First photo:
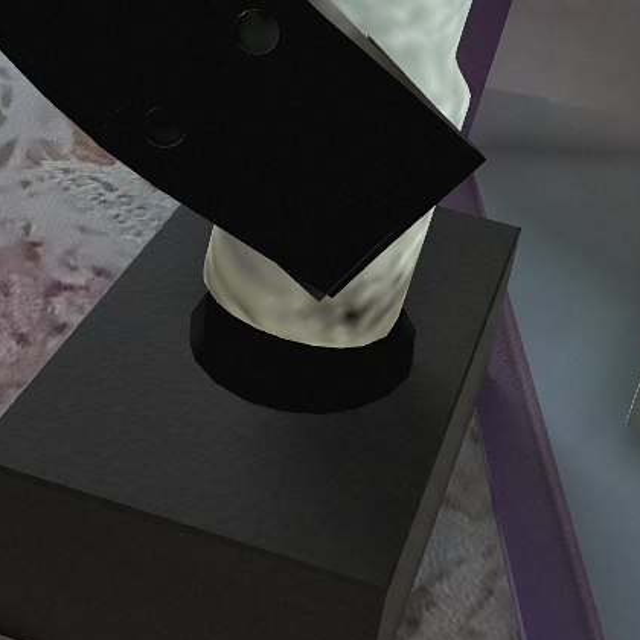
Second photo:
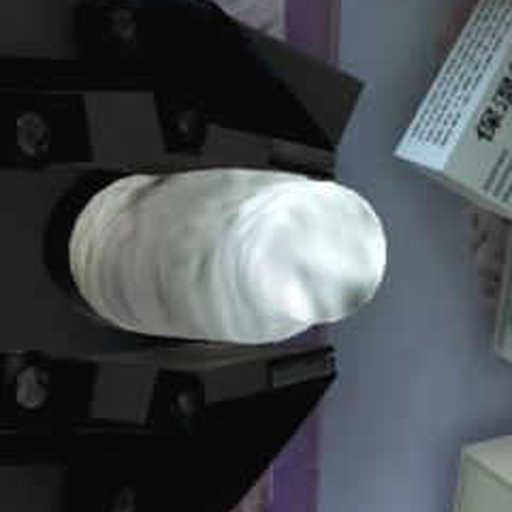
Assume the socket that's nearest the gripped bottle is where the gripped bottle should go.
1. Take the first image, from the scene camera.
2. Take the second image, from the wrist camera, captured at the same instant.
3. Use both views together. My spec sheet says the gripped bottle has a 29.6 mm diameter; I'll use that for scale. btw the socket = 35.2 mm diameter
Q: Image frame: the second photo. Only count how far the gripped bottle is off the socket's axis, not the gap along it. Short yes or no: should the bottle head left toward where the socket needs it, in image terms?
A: No
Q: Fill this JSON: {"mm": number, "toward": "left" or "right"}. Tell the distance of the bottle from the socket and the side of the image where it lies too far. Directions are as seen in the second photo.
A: {"mm": 1.6, "toward": "left"}
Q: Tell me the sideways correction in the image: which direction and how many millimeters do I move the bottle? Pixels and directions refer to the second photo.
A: Right, 1.6 mm
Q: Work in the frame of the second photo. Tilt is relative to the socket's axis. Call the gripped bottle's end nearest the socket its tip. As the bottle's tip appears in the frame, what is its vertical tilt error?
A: Tip tilted down
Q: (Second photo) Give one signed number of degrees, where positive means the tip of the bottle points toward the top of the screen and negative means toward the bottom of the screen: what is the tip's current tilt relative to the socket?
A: -12
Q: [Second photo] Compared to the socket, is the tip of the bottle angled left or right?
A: Left.
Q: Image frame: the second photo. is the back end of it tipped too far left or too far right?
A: right
